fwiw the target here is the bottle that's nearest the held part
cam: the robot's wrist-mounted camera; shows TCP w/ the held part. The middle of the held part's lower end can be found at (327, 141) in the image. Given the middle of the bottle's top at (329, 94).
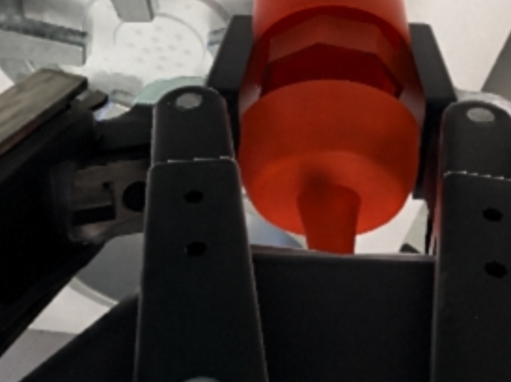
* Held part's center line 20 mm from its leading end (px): (326, 235)
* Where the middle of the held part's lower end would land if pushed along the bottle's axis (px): (328, 99)
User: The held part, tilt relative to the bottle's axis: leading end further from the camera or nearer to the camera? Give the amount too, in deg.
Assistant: Further, 1 deg
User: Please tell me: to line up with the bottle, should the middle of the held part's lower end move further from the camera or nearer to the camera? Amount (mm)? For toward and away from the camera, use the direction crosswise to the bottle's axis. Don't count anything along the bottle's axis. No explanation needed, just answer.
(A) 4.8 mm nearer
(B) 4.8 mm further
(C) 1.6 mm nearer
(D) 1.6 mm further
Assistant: C
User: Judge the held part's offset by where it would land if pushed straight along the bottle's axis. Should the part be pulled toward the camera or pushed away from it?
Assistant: pulled
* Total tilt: 2 deg
